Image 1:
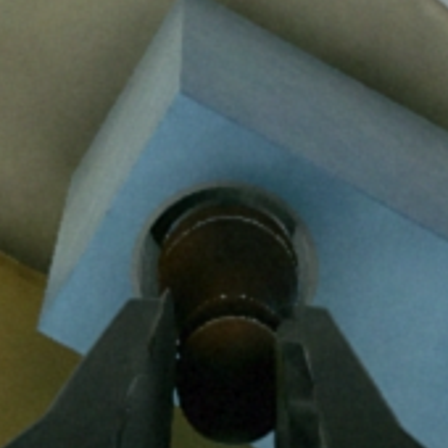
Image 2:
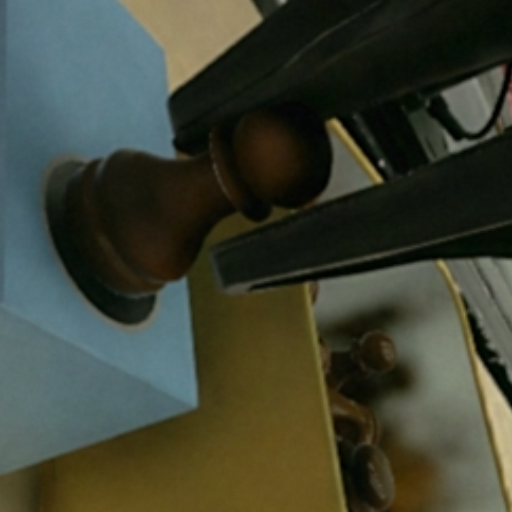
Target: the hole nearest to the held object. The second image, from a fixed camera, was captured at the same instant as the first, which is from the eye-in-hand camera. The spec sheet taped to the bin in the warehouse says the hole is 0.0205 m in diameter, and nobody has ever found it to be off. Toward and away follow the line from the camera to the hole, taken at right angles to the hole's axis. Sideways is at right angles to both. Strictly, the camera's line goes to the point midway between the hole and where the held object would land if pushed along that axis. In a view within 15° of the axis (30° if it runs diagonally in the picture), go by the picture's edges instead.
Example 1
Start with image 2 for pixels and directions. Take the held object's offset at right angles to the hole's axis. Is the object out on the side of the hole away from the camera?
No
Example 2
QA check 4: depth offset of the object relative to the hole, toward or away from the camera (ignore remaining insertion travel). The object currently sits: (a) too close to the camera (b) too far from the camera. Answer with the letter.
a
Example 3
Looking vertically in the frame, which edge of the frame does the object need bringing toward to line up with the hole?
The bottom edge
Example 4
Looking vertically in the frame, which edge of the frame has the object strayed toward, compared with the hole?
The top edge
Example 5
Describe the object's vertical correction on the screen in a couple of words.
Move it down
